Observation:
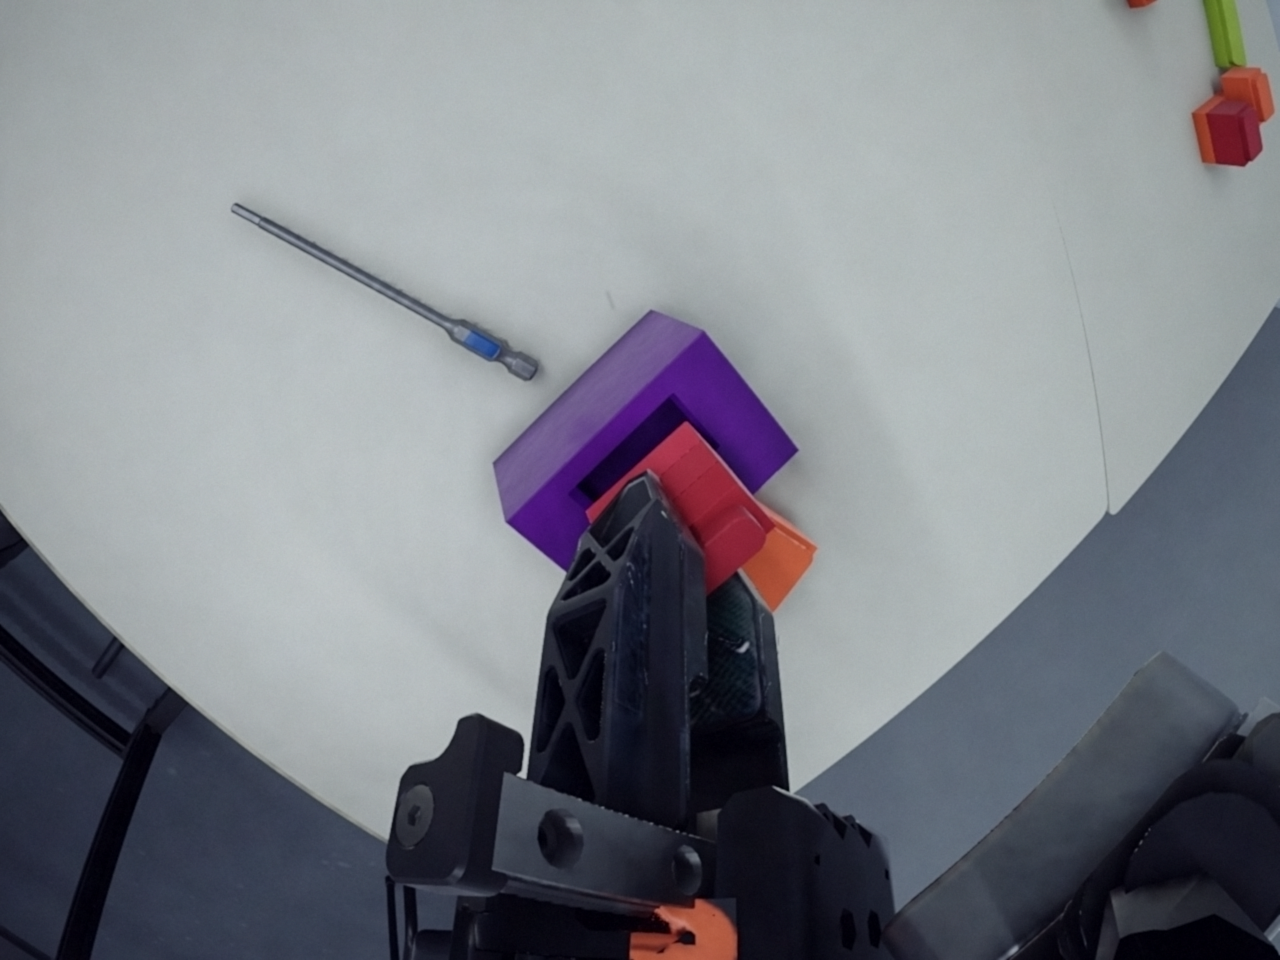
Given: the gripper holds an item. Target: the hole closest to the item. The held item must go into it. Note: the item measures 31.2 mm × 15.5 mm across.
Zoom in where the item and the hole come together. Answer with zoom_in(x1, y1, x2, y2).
zoom_in(530, 320, 810, 600)
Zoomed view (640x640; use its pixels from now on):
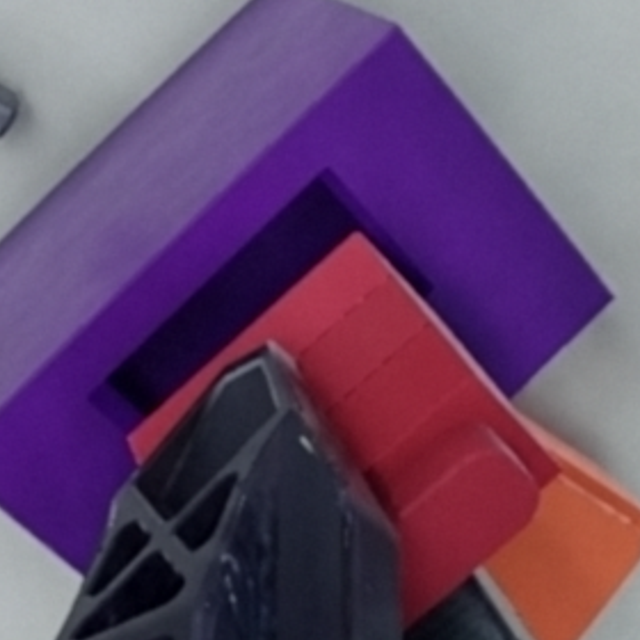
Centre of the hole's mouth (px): (264, 341)
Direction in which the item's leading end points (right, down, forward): [-0.28, -0.49, 0.82]
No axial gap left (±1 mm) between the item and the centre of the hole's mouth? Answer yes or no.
No
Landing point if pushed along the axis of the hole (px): (260, 346)
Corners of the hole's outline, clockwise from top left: (84, 398), (327, 164), (436, 287), (205, 506)
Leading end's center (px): (286, 378)
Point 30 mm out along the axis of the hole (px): (361, 458)
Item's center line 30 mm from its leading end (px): (392, 552)
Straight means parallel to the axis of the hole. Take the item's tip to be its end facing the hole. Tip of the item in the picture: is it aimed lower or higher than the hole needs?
higher
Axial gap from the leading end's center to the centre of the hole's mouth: 9 mm
